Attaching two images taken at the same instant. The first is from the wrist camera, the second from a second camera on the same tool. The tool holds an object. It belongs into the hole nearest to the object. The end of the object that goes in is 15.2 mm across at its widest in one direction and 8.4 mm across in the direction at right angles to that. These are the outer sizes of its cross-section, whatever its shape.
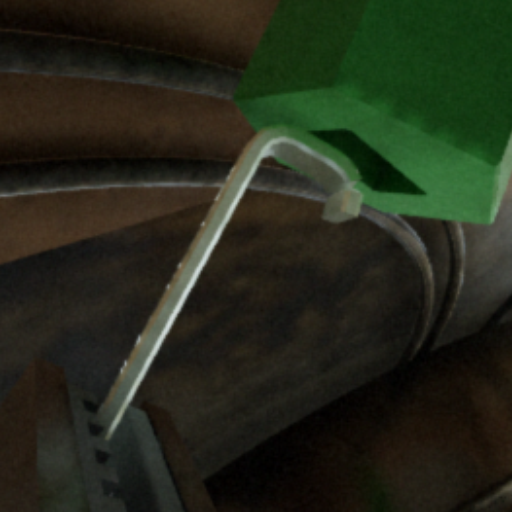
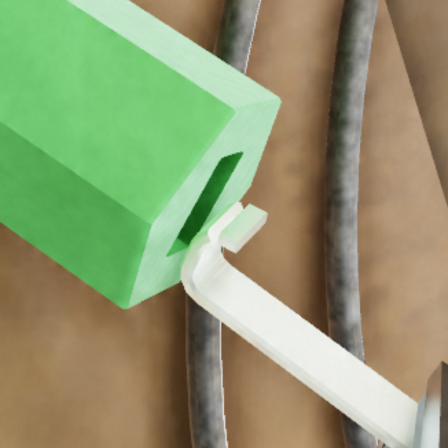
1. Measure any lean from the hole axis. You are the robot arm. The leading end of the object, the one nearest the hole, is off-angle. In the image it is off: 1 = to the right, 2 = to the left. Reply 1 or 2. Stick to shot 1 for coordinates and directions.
1
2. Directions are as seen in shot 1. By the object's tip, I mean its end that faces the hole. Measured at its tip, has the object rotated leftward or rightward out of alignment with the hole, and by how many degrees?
Rightward, 3°
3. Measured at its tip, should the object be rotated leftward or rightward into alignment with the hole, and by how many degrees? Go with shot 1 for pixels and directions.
Leftward, 3°
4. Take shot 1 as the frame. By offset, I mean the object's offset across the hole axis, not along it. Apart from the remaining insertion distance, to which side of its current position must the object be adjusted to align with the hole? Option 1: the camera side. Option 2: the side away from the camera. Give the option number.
2
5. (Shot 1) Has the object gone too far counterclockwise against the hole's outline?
Yes
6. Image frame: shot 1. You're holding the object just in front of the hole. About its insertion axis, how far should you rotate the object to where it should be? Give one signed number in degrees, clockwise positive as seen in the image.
+27°
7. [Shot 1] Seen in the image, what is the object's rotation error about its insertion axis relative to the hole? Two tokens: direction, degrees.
anticlockwise 27
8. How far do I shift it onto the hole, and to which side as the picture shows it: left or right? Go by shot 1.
6.2 mm to the right
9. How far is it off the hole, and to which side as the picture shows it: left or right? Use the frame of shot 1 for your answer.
6.2 mm to the left
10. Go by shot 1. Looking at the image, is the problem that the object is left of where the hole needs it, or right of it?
It's left of it.
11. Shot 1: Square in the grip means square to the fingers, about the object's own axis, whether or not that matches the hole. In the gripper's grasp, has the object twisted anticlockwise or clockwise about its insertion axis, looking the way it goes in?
Anticlockwise
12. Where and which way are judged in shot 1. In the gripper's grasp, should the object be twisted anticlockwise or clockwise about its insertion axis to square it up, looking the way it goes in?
Clockwise
